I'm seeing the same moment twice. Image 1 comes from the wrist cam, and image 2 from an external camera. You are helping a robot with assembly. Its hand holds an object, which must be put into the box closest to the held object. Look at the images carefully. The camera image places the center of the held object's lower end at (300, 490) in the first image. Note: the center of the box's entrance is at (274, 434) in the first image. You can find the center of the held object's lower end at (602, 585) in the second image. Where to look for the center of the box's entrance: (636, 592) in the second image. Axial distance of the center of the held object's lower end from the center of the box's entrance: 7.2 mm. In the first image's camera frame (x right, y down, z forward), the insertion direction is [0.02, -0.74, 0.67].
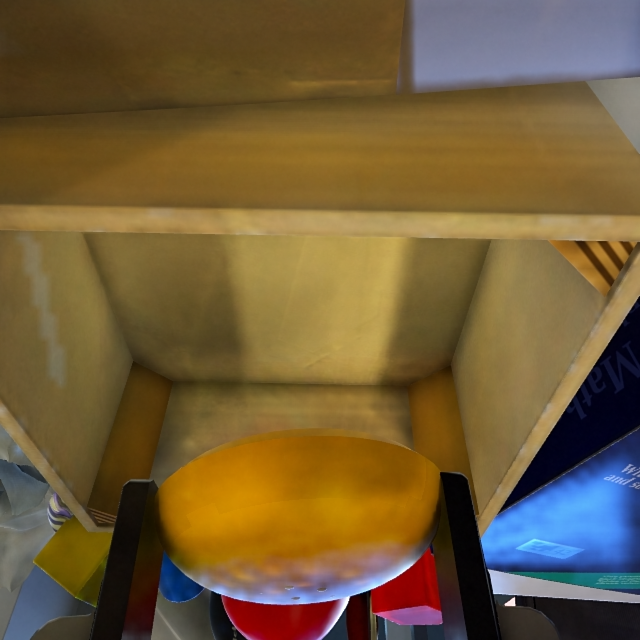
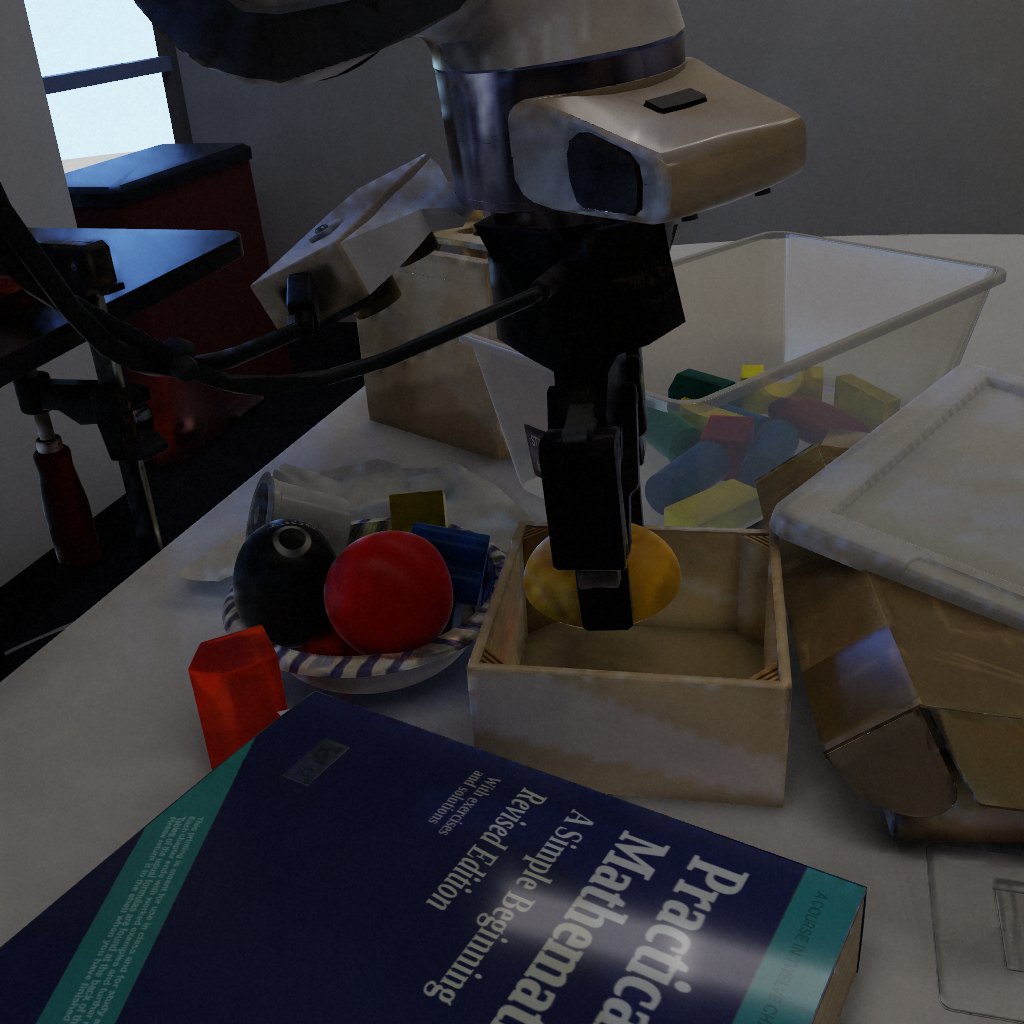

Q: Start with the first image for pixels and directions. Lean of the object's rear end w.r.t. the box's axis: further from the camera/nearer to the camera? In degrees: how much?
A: 1 degree further
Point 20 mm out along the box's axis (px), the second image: (636, 554)
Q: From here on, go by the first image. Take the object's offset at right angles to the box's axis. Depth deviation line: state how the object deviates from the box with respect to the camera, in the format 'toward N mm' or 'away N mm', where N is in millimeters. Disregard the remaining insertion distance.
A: away 14.4 mm
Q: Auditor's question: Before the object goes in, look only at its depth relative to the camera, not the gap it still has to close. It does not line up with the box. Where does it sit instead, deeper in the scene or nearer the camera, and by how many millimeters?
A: Deeper in the scene, 14.4 mm
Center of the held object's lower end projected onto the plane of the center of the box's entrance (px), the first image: (302, 464)
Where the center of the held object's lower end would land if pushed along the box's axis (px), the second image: (602, 598)
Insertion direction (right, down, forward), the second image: [0.06, 0.89, 0.46]
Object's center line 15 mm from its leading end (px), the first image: (304, 551)
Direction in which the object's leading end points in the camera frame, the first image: [-0.08, -0.76, 0.65]
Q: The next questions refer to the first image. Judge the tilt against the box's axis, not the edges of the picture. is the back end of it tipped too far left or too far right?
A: right
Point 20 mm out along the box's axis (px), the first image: (268, 516)
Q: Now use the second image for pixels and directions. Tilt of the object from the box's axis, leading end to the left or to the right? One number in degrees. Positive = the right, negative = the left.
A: 2
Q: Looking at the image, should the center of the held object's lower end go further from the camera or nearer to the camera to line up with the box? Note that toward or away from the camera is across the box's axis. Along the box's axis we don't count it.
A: Further
